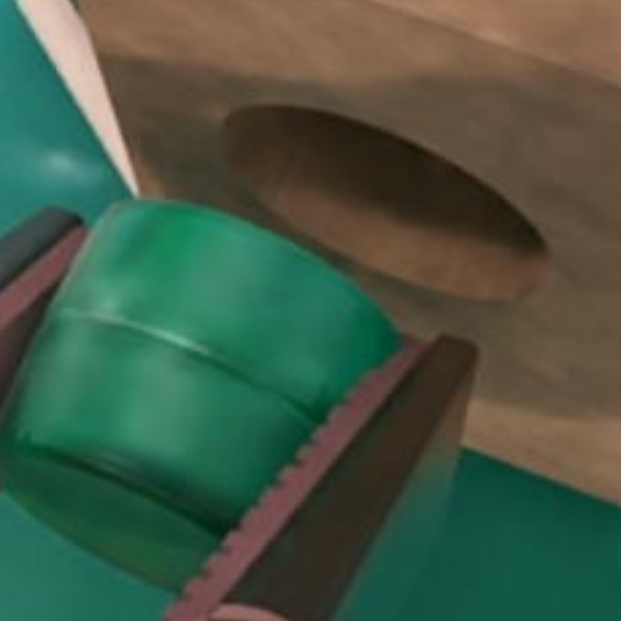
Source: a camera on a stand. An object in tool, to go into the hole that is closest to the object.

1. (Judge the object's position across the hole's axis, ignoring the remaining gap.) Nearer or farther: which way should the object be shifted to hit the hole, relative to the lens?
Nearer
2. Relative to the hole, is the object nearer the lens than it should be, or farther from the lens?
Farther
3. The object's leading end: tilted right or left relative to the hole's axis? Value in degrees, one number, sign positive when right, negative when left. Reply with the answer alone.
1
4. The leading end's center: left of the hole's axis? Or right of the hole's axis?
left
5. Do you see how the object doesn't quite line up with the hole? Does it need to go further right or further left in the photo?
It needs to go further right.
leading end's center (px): (257, 285)
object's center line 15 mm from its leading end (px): (186, 424)
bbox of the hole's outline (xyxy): [217, 104, 554, 299]
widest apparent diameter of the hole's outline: 365 px
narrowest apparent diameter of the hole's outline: 132 px
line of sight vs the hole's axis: 69°
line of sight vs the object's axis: 71°
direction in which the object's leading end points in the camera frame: [0.42, -0.84, 0.35]
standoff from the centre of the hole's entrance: 10.5 mm
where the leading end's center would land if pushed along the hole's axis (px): (303, 190)
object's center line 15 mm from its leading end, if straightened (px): (189, 426)
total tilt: 1°
